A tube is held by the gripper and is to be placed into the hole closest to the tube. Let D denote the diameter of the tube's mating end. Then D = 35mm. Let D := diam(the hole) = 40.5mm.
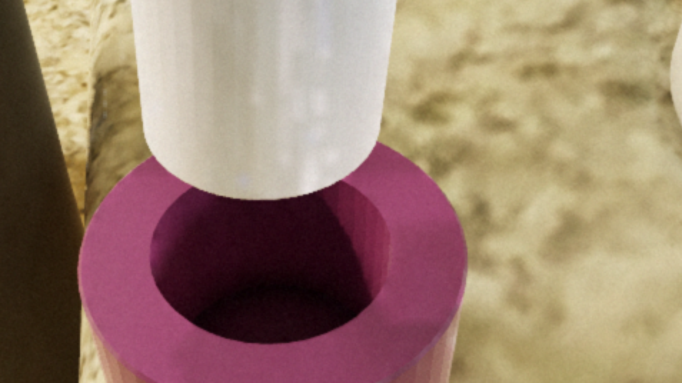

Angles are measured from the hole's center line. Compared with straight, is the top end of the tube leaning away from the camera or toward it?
Away

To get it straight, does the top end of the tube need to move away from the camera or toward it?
Toward

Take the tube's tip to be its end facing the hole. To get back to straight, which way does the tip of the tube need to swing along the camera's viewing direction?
Away from the camera

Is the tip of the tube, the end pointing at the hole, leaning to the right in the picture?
No

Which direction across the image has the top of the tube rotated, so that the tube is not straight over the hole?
Right
